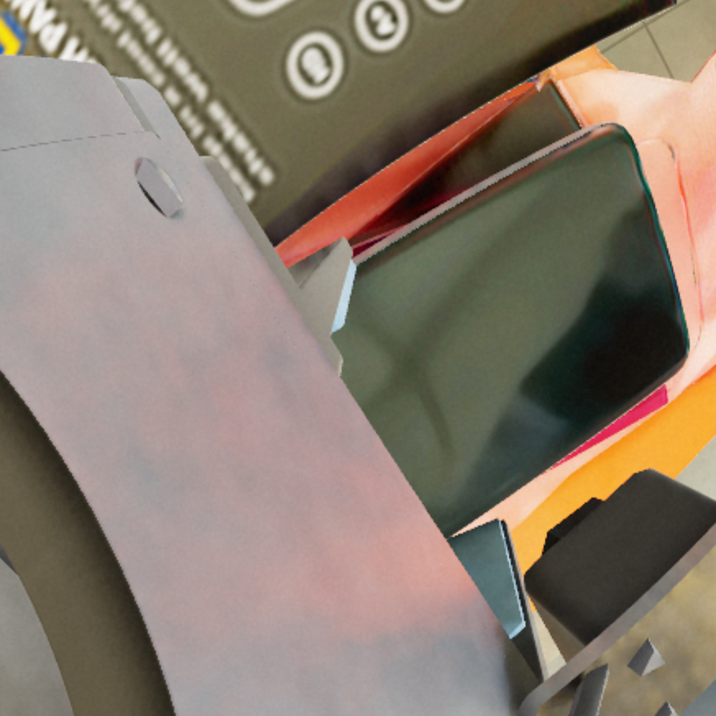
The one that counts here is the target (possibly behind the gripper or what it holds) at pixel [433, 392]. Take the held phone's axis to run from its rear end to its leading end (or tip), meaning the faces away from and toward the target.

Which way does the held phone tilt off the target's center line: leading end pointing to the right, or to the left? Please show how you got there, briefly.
Leading end at (447, 380)
10 mm back along its center line: (465, 391)
If it were straight, that would be at (463, 393)
The difference has a component of 1.2 px to the right
At about 3.67 px/mm, that's 1.2 / 3.67 = 0.3 mm
Its rear end leans asin(0.3 / 10) = 2° that way, so its leading end points to the left
Final answer: left
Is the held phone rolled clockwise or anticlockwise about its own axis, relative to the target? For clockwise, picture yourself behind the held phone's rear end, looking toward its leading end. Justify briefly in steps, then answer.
Across its leading end, its midline runs from (198, 554) to (651, 241)
Matched to the target, that would run from (171, 521) to (660, 277)
So it's rolled about 9° anticlockwise
Final answer: anticlockwise
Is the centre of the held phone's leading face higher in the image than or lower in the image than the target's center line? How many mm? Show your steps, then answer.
Leading end at (447, 380), target at (433, 392)
Gap along the axis ≈ 14.5 mm
Pushed straight on, it lands at (427, 364)
Its miss has a component of 28.5 px toward the top of the picture
Scale that way ≈ 3.26 px/mm
Offset = 28.5 / 3.26 = 8.7 mm
Final answer: higher, 8.7 mm
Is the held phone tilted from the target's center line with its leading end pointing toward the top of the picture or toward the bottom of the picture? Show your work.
Leading end at (447, 380)
10 mm back along its center line: (465, 391)
If it were straight, that would be at (463, 393)
The difference has a component of 1.9 px toward the top of the picture
At about 3.77 px/mm, that's 1.9 / 3.77 = 0.5 mm
Its rear end leans asin(0.5 / 10) = 3° that way, so its leading end points toward the bottom of the picture
Final answer: down
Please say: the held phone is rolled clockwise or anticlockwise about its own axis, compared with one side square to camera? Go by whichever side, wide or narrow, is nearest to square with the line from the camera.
clockwise
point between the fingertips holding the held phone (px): (385, 430)
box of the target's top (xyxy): [75, 151, 668, 627]
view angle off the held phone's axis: 30 degrees
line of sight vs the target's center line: 30 degrees
